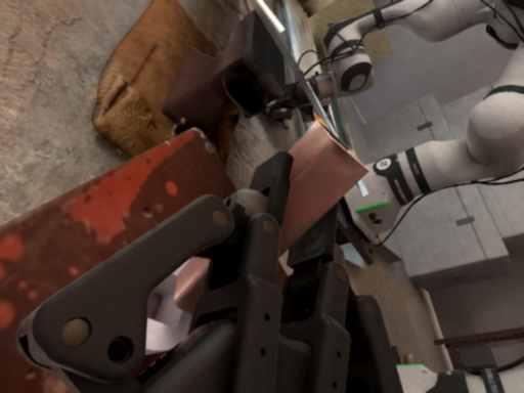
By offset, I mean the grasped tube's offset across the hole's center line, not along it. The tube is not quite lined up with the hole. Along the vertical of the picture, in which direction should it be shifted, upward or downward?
Upward

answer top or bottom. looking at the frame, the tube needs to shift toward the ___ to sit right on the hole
top

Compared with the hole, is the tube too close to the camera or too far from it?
Too far

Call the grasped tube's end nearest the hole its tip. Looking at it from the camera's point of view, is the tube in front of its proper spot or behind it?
behind

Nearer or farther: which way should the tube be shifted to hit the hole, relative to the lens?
Nearer

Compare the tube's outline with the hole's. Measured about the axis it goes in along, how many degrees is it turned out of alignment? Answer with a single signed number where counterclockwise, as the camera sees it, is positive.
-2 degrees

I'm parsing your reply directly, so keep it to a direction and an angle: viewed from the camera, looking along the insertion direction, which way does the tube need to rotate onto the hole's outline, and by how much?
counterclockwise 2°

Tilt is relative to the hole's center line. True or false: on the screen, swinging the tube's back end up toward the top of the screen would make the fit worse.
True

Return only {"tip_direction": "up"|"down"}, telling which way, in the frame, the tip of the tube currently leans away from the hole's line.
{"tip_direction": "down"}

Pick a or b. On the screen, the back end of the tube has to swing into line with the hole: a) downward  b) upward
a

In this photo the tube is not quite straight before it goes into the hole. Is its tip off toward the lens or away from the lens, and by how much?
Toward the lens, 20°
